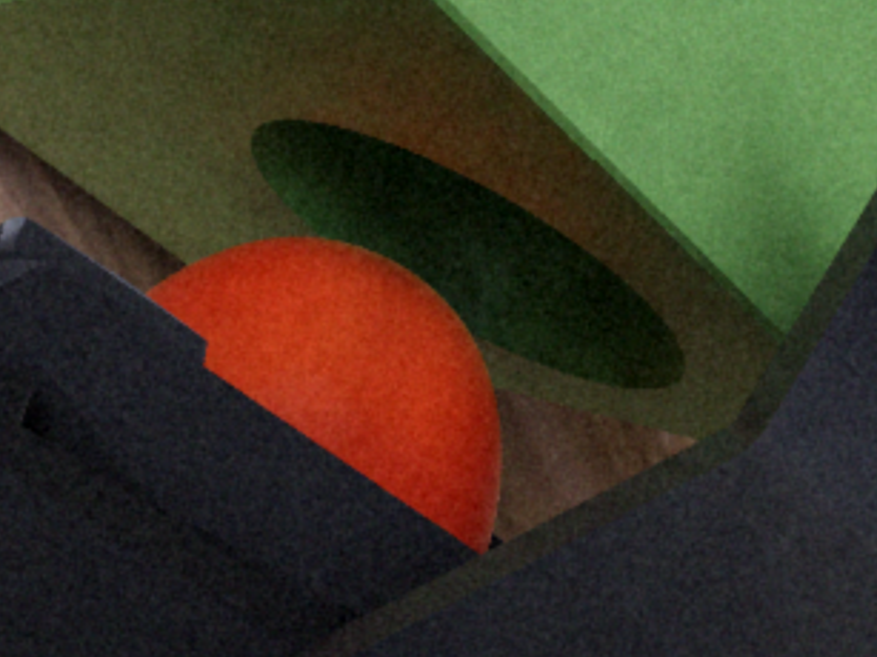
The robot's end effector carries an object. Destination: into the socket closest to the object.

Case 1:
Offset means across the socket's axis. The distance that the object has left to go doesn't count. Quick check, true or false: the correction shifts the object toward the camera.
True
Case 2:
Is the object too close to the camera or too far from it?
Too far
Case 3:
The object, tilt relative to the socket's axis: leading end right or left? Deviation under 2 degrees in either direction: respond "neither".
neither
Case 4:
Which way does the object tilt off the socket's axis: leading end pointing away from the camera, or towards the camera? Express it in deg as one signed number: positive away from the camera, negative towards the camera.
-1
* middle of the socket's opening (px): (459, 263)
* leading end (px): (394, 269)
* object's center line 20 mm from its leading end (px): (322, 394)
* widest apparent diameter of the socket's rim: 493 px
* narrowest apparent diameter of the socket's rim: 135 px
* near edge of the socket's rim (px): (504, 197)
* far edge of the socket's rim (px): (427, 310)
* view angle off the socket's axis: 74 degrees
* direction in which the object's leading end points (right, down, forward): [0.49, -0.85, 0.18]
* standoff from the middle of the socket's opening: 2.2 mm
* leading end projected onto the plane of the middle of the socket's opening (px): (402, 255)
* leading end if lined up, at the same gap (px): (451, 277)
